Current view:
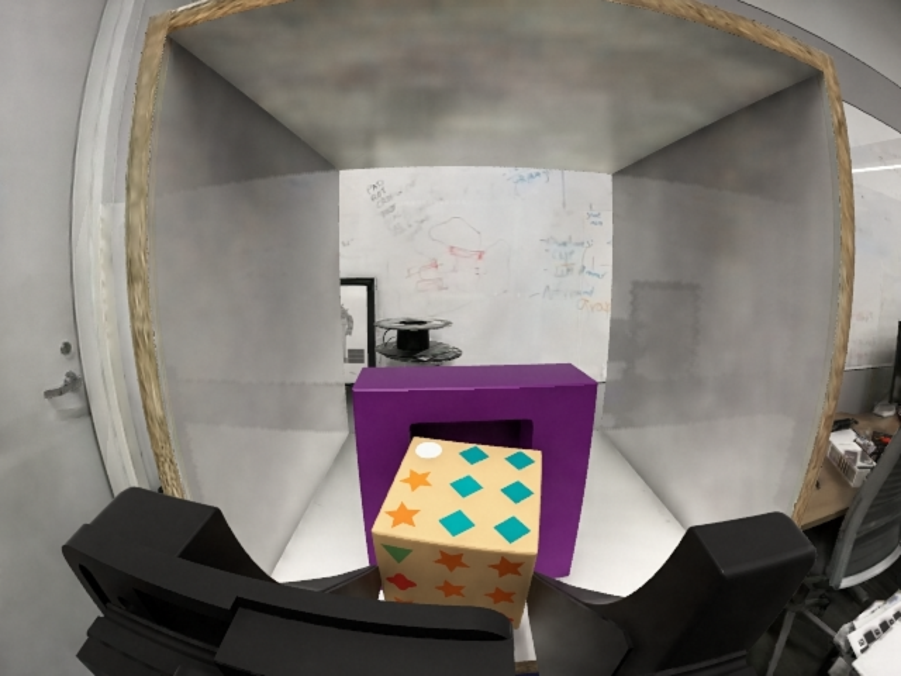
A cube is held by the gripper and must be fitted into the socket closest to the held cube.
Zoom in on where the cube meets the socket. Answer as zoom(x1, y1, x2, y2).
zoom(320, 350, 590, 620)
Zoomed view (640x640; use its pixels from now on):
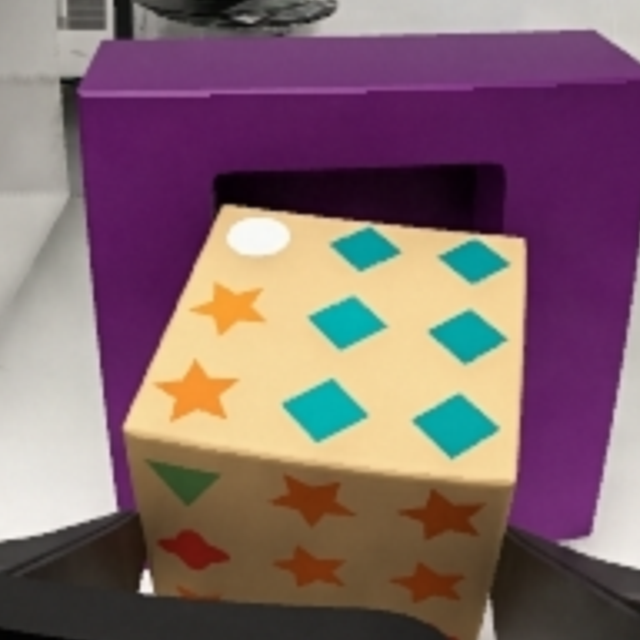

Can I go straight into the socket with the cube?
No. Tilt the cube's rear end 18° right and 9° closer to the camera, pivoting on its leading end. Then slide it straight in.

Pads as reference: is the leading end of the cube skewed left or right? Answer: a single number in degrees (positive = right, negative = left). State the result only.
8

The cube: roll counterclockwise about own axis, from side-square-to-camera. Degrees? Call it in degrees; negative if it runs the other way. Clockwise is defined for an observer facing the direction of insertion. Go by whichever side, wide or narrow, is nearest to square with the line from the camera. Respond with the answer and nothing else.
6

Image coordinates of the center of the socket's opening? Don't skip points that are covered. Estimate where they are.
[359, 299]

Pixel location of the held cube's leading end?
[366, 329]

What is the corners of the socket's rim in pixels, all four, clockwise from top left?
[210, 171], [508, 161], [487, 404], [220, 419]

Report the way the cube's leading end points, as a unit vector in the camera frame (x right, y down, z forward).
[0.19, -0.38, 0.90]

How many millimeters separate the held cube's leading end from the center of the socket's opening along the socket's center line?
13.3 mm

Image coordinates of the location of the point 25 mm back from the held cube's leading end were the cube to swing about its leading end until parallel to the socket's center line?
[385, 400]

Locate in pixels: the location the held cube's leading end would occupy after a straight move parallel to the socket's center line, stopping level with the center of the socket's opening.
[358, 297]

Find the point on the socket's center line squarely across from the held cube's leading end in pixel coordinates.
[367, 331]

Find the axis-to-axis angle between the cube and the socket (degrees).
20
